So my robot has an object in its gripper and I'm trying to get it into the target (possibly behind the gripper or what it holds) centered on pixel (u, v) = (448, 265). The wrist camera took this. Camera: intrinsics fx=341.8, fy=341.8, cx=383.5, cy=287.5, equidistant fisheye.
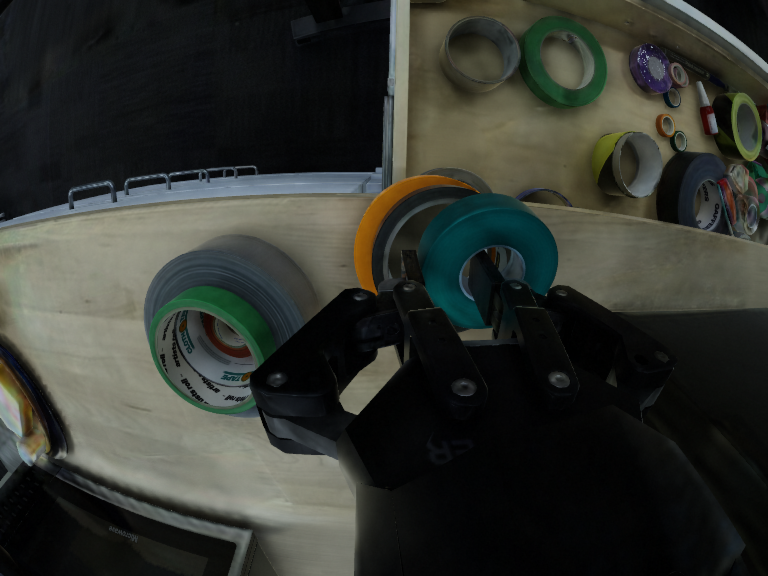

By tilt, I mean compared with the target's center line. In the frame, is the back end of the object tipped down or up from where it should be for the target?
down

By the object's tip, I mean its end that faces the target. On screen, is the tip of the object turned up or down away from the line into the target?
up

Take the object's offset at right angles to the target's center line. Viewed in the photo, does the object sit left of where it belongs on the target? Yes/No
No

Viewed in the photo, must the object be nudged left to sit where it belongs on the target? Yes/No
Yes

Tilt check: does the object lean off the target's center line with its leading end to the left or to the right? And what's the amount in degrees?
left, 1°

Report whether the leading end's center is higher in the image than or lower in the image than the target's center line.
higher

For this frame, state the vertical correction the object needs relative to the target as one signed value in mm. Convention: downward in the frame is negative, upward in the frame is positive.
-12.4 mm

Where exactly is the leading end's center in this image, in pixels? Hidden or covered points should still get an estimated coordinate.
[483, 255]

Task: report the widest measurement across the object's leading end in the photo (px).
131 px

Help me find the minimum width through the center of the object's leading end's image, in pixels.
110 px

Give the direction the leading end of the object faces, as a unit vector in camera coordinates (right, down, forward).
[-0.02, -0.59, 0.81]

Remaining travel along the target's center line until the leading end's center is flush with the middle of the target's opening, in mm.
21.9 mm

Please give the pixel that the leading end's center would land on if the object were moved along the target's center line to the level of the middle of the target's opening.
[473, 245]
